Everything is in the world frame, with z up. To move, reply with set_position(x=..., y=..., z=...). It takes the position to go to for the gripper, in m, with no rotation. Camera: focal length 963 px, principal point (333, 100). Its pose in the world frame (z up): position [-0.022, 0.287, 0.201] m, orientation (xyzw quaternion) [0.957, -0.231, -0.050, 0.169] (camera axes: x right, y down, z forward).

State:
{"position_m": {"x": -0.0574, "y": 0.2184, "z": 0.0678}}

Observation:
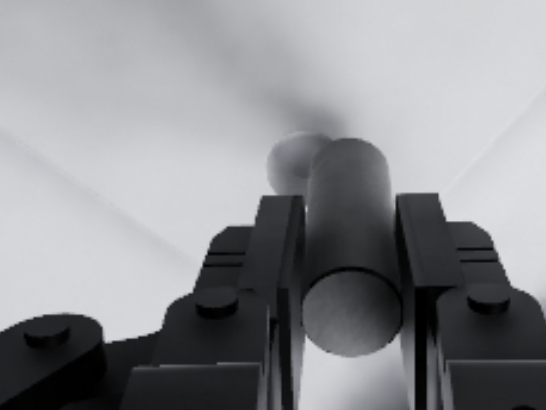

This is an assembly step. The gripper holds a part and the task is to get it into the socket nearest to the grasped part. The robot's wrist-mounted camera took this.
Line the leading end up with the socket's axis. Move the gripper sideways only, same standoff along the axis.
set_position(x=-0.0670, y=0.2190, z=0.0678)
